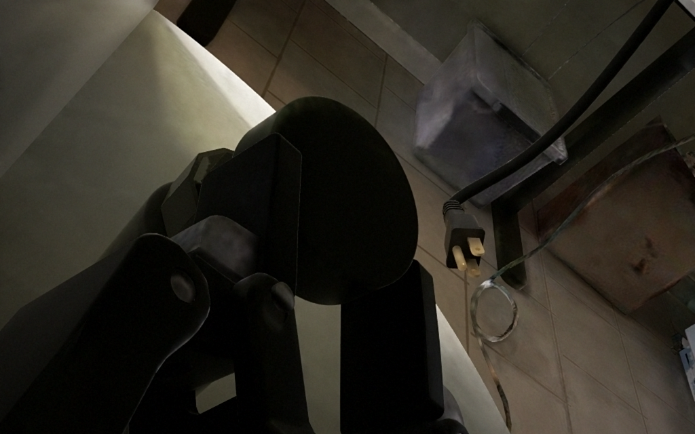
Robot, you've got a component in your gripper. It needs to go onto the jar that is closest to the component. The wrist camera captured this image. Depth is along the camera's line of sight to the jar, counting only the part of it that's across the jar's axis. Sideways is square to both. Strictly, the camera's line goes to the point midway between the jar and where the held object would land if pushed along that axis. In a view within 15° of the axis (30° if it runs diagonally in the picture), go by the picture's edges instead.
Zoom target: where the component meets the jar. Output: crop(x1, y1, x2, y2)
crop(120, 90, 430, 400)
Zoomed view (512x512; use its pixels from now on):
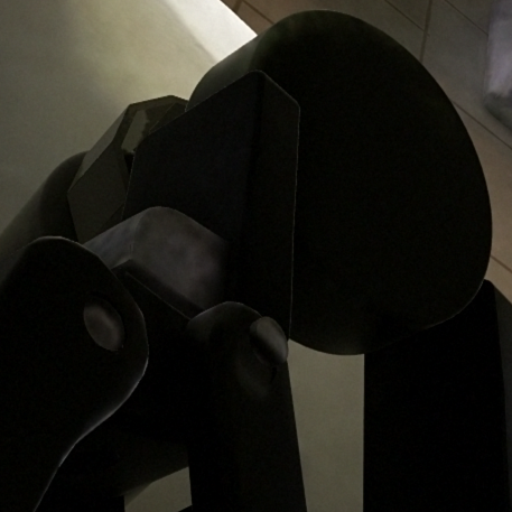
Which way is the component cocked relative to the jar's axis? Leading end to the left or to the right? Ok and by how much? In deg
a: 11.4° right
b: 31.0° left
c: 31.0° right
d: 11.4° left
d
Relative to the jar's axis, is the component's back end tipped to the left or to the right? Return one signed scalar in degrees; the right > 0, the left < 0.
11.4
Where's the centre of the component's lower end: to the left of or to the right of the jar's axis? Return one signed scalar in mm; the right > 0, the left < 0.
7.8
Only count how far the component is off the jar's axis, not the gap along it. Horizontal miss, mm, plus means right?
7.8 mm
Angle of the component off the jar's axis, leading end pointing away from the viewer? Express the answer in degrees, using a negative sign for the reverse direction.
12.2
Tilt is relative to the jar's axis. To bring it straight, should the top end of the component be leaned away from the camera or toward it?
Lean it 12.2 degrees away from the camera.
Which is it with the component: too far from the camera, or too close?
Too close to the camera, 2.8 mm.
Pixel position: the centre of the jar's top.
(229, 199)
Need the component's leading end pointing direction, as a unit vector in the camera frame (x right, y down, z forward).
[-0.69, 0.36, 0.63]
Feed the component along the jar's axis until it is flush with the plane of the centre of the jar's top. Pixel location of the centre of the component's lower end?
(262, 246)
